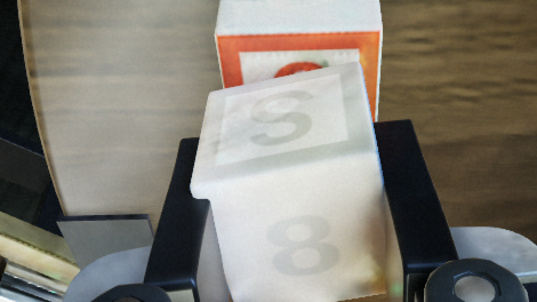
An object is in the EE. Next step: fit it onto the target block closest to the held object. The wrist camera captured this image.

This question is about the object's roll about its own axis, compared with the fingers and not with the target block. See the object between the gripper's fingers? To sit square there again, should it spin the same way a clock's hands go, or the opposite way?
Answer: It should spin the same way as a clock's hands, by 8°.
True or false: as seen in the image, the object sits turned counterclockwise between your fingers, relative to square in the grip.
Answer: True
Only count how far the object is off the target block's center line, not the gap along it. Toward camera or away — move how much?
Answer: 7.6 mm toward the camera.
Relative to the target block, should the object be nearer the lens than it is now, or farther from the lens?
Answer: Nearer
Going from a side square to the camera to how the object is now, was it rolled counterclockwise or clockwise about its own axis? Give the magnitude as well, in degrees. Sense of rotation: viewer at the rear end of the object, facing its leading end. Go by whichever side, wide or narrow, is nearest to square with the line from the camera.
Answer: counterclockwise, 12°
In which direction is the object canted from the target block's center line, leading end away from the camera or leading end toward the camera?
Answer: away
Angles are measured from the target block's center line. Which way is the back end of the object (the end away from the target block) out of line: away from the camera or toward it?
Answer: Toward it
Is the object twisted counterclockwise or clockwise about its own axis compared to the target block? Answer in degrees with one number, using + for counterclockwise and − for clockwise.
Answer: 10
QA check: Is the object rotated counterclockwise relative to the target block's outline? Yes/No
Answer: Yes
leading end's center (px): (299, 140)
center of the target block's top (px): (301, 95)
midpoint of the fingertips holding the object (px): (301, 174)
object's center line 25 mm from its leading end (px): (301, 221)
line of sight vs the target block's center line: 42°
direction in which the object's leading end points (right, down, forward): [0.00, -0.55, 0.84]
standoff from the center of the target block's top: 4.4 mm
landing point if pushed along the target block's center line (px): (299, 123)
